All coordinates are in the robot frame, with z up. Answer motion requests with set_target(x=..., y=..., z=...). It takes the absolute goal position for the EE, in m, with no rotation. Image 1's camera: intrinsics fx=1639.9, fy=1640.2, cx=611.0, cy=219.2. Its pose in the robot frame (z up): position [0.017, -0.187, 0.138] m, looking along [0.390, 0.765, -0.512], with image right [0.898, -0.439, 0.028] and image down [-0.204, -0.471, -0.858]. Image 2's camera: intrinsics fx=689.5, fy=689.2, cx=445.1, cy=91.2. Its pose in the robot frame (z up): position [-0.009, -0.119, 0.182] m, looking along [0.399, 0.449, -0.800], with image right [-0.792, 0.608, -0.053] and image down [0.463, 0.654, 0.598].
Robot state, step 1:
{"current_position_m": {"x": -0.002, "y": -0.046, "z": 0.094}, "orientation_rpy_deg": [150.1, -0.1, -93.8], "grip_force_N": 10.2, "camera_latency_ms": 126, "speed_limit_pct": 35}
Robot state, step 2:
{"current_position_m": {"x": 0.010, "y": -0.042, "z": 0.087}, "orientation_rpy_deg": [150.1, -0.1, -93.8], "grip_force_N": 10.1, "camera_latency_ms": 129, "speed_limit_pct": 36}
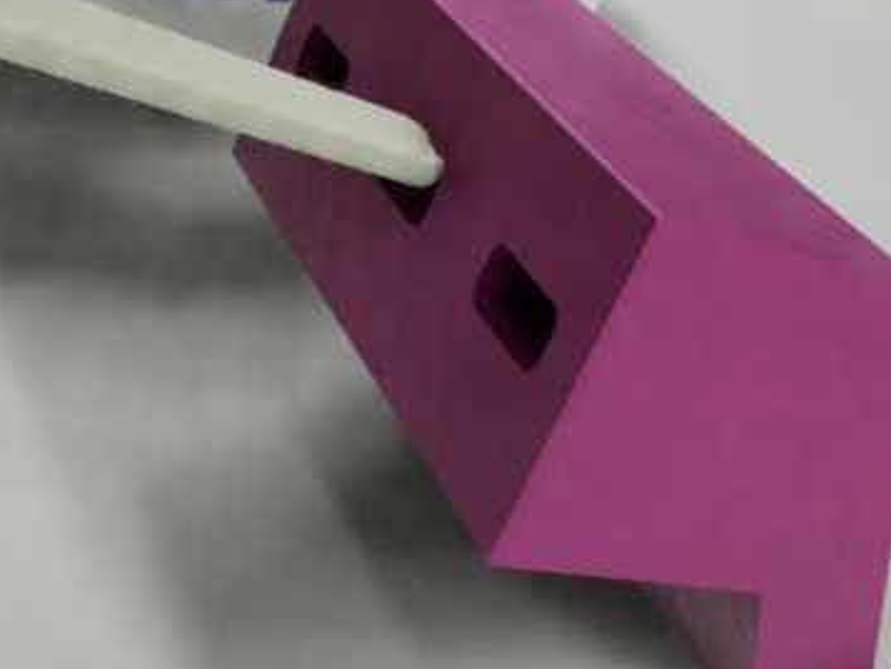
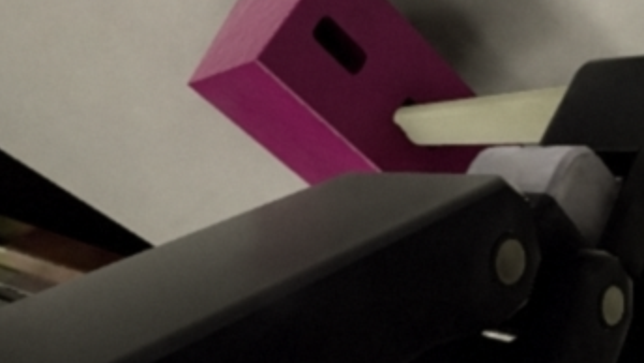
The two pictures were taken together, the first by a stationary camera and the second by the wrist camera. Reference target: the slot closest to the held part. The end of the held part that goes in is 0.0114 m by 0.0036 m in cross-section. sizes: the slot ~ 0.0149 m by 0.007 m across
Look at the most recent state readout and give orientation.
[150.1, -0.1, -93.8]

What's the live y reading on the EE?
-0.042 m

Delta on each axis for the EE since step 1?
{"x": 0.012, "y": 0.004, "z": -0.007}

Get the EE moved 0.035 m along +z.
set_target(x=0.010, y=-0.042, z=0.122)
